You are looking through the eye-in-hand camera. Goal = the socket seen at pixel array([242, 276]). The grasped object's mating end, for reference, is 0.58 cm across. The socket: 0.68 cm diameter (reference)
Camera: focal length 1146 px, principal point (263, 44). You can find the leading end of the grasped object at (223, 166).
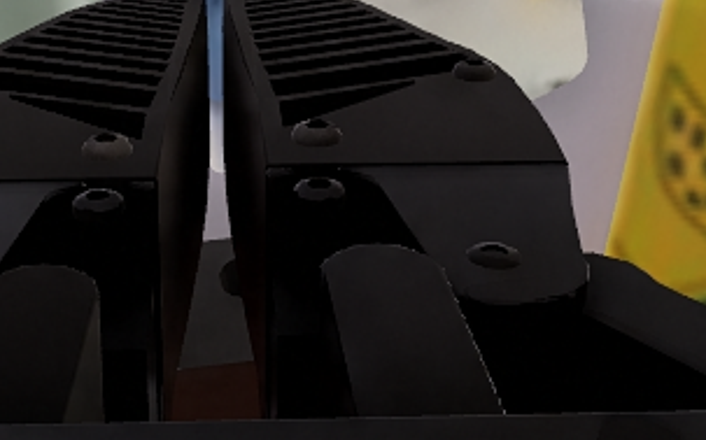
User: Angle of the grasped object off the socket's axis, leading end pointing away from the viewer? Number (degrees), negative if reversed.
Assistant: -5
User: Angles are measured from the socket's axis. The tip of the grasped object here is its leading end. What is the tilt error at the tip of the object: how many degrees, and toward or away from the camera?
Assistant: 5° toward the camera
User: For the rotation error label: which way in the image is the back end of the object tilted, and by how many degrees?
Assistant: Right, 6°
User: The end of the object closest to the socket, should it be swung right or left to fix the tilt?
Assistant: It should be swung right.
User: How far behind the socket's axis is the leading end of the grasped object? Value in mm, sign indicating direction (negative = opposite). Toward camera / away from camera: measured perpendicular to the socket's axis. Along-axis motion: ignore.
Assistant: +7.6
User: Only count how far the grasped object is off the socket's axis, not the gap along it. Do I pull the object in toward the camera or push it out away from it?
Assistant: Pull it in toward the camera, 7.6 mm.
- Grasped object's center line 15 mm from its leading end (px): (218, 88)
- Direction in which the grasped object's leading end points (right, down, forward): [0.03, 0.75, 0.66]
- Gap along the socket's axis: 16.5 mm
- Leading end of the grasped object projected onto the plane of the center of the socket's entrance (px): (238, 232)
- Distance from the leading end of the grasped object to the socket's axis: 7.6 mm
